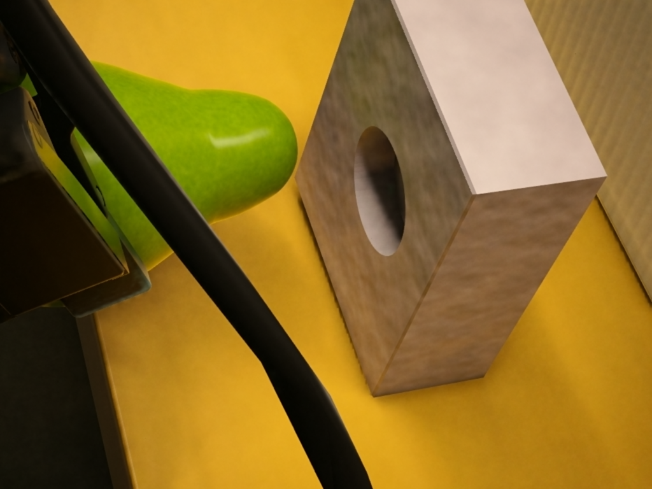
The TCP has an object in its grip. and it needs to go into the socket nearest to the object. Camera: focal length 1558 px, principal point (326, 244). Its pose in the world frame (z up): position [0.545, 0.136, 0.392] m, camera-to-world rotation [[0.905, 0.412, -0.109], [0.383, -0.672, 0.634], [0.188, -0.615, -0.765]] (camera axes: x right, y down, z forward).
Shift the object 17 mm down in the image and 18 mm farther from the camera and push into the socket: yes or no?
No. That move goes the wrong way. Tilt the object's rear end 3° up in the image and 4° closer to the camera, pivoting on its leading end. Move the object 17 mm down in the image and 18 mm closer to the camera. Then slide it straight in.

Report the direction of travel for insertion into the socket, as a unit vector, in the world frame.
[0.75, 0.66, 0.00]

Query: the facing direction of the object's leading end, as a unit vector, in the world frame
[0.75, 0.65, 0.09]

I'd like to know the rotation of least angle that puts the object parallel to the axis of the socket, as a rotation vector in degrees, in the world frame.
[-3, 4, 1]
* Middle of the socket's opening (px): (378, 191)
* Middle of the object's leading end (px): (293, 140)
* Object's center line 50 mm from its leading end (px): (117, 170)
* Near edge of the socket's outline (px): (404, 189)
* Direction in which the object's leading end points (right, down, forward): [0.95, -0.18, 0.27]
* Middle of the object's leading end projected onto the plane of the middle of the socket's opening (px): (347, 134)
